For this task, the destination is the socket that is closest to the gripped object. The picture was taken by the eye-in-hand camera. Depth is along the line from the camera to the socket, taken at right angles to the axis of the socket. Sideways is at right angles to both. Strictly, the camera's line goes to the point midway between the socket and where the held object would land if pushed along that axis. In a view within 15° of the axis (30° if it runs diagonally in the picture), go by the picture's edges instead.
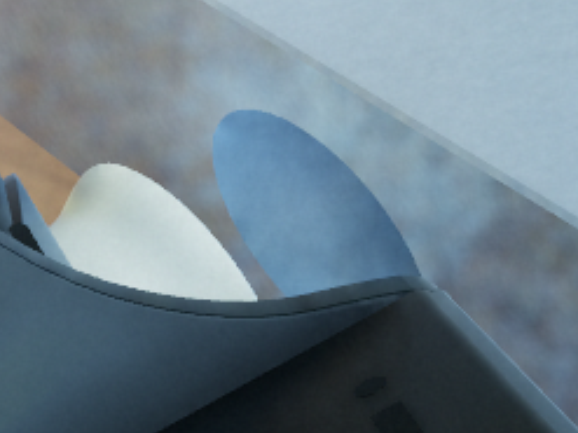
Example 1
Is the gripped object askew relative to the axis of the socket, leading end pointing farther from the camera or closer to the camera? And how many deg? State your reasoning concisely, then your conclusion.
Leading end at (178, 284)
10 mm back along its center line: (105, 340)
If it were straight, that would be at (103, 339)
The difference has a component of 0.5 px closer to the camera
At about 3.04 px/mm, that's 0.5 / 3.04 = 0.2 mm
Its rear end leans asin(0.2 / 10) = 1° that way, so its leading end points farther from the camera
Answer: farther, 1 degree
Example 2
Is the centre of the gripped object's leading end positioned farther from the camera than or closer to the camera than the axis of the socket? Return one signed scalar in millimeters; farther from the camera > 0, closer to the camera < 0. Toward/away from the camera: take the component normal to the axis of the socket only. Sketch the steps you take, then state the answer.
Leading end at (178, 284), socket at (315, 237)
Gap along the axis ≈ 14.3 mm
Pushed straight in, it lands at (281, 209)
Its miss has a component of 9.7 px farther from the camera
Scale that way ≈ 4.16 px/mm
Offset = 9.7 / 4.16 = 2.3 mm
Answer: +2.3
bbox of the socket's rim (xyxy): [212, 109, 430, 362]
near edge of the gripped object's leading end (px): (224, 247)
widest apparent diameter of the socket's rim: 308 px
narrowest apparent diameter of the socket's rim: 132 px
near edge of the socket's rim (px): (374, 196)
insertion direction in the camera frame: [0.80, -0.53, 0.29]
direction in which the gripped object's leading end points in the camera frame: [0.79, -0.54, 0.30]
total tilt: 1 degree
